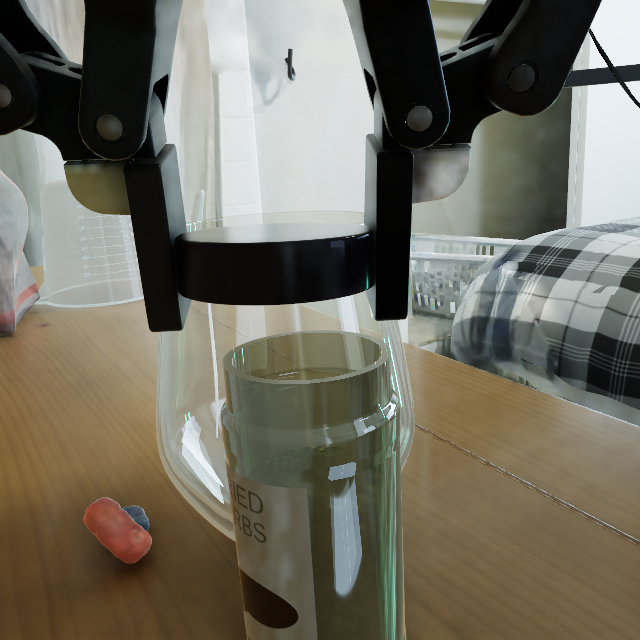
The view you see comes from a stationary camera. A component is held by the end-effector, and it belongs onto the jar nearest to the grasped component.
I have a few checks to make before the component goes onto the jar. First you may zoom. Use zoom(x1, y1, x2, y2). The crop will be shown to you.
zoom(110, 110, 460, 460)
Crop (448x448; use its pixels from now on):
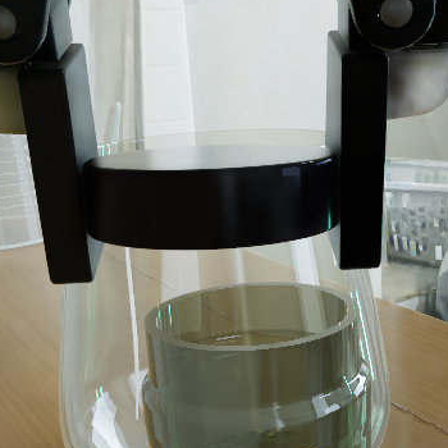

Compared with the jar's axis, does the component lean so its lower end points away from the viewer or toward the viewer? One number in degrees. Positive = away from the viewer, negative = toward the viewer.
-1

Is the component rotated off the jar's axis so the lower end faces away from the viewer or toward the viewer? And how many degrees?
1 deg toward

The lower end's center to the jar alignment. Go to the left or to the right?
Right

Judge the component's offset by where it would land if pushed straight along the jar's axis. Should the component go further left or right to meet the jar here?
right

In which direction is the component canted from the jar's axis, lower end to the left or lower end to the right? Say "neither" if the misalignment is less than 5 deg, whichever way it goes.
neither

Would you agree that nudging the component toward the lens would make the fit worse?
No

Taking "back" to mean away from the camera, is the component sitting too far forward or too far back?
too far back
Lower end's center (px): (215, 223)
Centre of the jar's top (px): (251, 311)
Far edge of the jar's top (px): (247, 282)
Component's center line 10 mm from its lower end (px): (212, 166)
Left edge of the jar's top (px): (143, 320)
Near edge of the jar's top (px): (256, 350)
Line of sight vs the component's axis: 80 deg
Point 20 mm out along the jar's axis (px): (244, 201)
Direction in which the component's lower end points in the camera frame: [0.03, 0.97, 0.24]
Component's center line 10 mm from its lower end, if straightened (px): (210, 167)
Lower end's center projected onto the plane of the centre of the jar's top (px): (221, 310)
